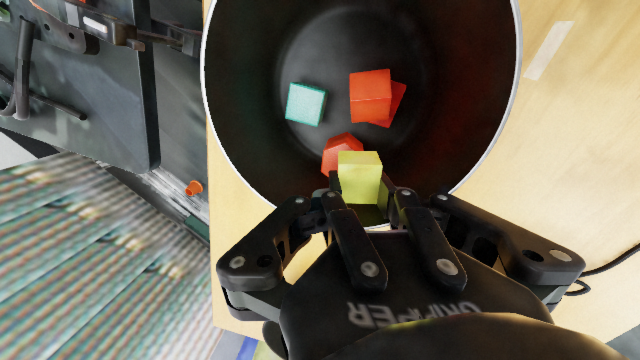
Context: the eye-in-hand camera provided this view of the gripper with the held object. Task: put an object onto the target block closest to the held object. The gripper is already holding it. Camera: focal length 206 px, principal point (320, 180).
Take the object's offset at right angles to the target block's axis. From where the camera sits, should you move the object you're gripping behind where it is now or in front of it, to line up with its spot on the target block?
Behind
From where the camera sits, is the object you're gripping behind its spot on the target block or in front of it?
In front
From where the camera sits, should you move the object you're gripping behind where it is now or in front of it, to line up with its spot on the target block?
Behind
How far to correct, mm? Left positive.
12.7 mm
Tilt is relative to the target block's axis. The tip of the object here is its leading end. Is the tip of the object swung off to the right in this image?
No.
